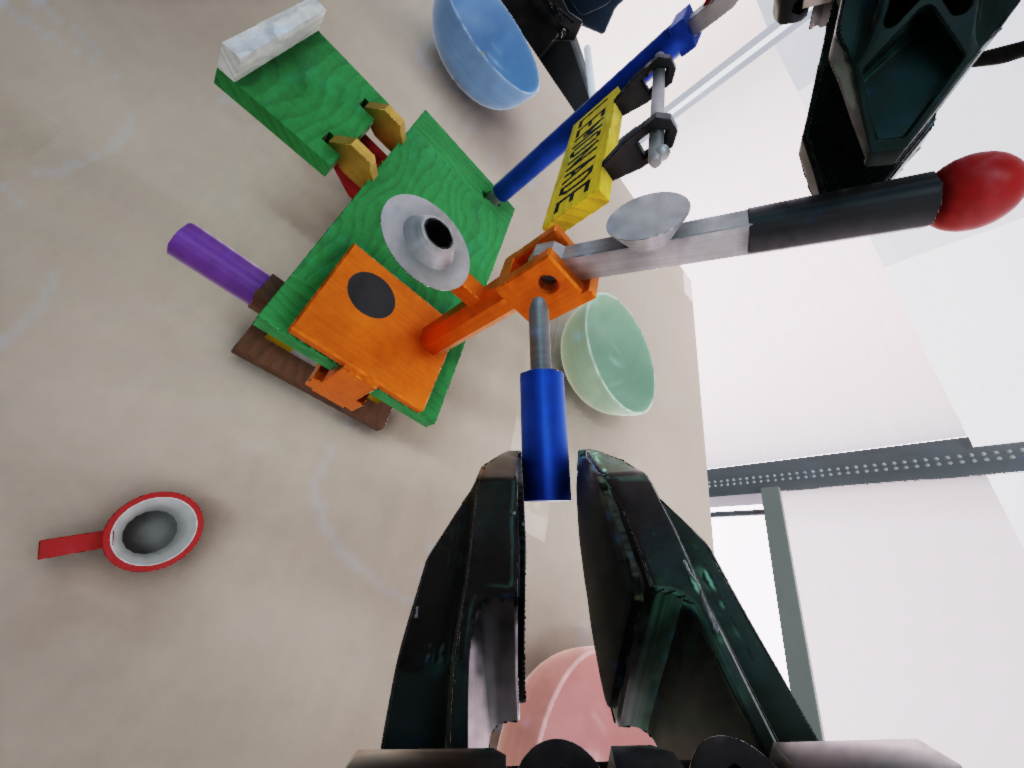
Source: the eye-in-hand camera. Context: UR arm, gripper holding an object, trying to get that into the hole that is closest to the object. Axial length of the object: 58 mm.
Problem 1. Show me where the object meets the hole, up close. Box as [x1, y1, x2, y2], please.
[420, 170, 630, 380]
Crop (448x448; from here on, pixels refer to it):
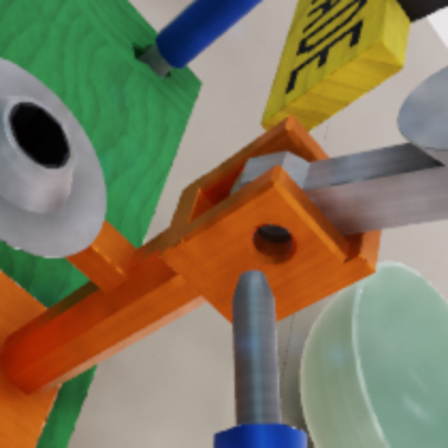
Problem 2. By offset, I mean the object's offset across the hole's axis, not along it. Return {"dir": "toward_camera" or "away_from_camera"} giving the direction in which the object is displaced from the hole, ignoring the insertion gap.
{"dir": "toward_camera"}
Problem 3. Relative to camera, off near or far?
Near
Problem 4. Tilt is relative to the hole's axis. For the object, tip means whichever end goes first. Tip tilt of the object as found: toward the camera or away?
As found, the tip is tilted 14.9° toward the camera.
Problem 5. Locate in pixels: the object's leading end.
[252, 275]
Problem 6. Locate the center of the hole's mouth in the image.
[271, 243]
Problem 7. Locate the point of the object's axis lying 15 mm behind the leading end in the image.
[256, 373]
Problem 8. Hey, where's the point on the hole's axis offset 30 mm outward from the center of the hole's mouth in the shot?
[234, 385]
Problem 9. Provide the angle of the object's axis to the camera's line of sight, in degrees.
59.9
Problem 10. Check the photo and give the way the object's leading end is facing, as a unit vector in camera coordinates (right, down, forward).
[-0.02, -0.95, 0.31]
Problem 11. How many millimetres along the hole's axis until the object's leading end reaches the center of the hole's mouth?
16.5 mm
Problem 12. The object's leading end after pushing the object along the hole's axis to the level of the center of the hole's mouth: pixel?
[272, 201]
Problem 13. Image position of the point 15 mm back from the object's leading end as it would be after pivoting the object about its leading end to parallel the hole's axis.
[230, 353]
